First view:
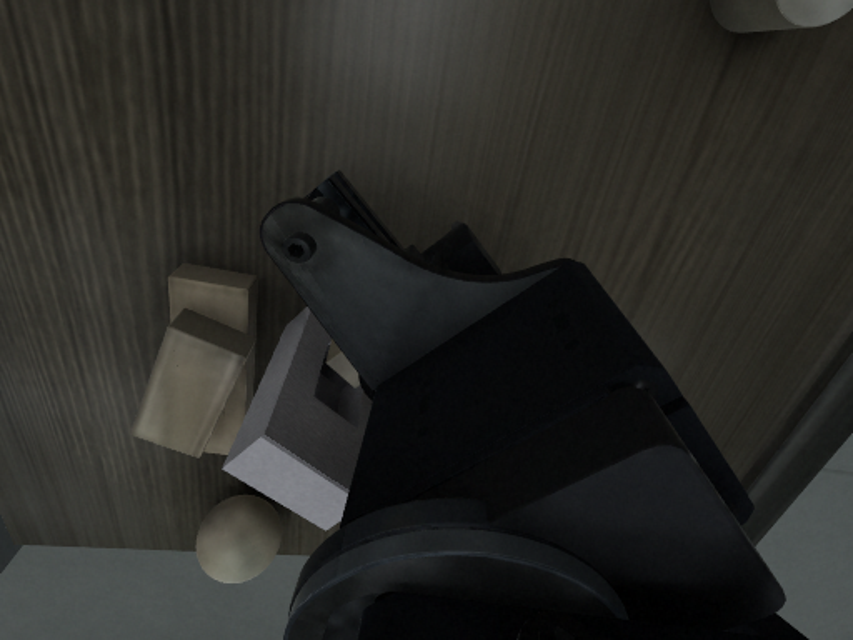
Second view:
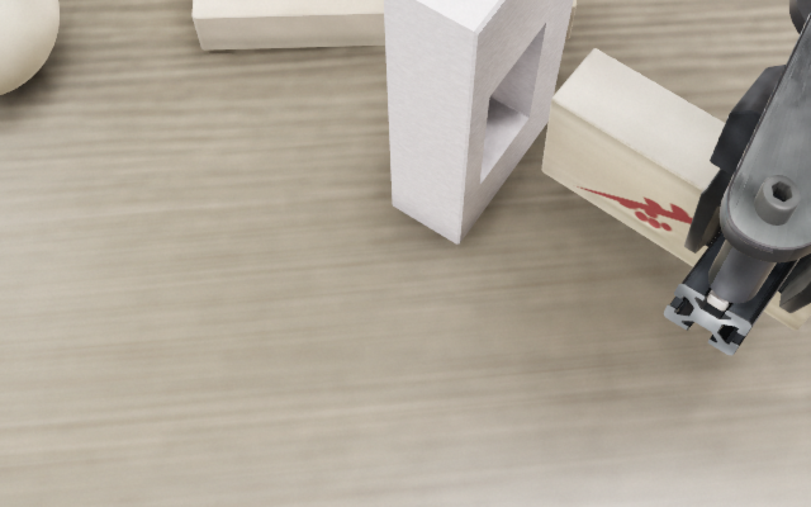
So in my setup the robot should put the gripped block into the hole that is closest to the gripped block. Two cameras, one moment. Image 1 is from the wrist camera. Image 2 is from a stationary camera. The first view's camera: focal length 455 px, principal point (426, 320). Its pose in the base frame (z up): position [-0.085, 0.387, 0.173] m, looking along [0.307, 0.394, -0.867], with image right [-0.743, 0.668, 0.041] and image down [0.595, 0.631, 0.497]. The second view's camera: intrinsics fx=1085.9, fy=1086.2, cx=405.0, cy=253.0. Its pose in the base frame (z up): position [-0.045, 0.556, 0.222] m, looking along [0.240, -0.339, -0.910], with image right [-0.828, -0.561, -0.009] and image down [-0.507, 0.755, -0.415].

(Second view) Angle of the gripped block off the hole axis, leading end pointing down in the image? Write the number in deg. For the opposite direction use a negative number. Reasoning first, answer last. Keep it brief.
Leading end at (565, 112)
30 mm back along its center line: (692, 189)
If it were straight, that would be at (696, 184)
The difference has a component of 6.4 px down in the image
At about 5.17 px/mm, that's 6.4 / 5.17 = 1.2 mm
Its back end leans asin(1.2 / 30) = 2° that way, so its leading end points up in the image
Answer: -2
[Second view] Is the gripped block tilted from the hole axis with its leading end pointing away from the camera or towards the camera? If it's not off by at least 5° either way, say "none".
none
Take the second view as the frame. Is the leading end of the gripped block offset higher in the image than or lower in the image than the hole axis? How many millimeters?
higher, 4.6 mm
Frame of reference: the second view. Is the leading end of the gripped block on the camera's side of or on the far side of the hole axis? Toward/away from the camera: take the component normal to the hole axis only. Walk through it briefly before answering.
The second view: leading end at (565, 112), hole at (511, 108)
The first view: leading end at (345, 352), hole at (342, 382)
Let g be the gap along the axis, d the offset away from the second view's camera, and s the offset downward in the second view
s ≈ -4.6 mm
In the second view it looks 10.0 mm out along the axis: 0.97 g + 0.22 d = 10.0
In the first view it looks -7.9 mm across the axis (down is positive): -0.81 d + 0.58 s = -7.9
Solving: g = 8.8 mm, d = 6.5 mm
Answer: far side
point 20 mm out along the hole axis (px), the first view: (380, 351)
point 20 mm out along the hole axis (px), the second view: (597, 156)
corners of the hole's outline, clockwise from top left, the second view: (546, 21), (529, 117), (479, 185), (489, 96)
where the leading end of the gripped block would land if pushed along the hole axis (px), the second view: (528, 91)
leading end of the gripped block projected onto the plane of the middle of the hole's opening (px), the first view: (329, 365)
